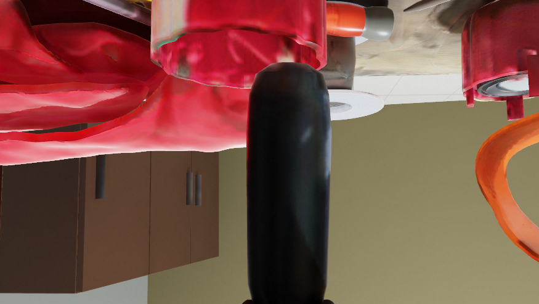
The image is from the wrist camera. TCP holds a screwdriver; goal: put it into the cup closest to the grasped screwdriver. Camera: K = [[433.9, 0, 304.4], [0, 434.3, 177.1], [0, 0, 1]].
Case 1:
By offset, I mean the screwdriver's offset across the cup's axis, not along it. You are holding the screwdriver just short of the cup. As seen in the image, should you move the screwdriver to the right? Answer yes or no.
No

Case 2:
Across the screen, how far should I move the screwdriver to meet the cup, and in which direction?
12.8 mm to the left

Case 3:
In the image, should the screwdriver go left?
Yes

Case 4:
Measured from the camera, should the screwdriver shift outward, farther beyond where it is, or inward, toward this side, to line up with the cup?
Outward

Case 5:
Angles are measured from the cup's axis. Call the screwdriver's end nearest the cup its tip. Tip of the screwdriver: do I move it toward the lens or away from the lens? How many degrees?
Away from the lens, 12°

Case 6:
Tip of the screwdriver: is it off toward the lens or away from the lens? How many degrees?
Toward the lens, 12°

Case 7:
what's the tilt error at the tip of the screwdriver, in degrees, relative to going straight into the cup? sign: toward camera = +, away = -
+12°
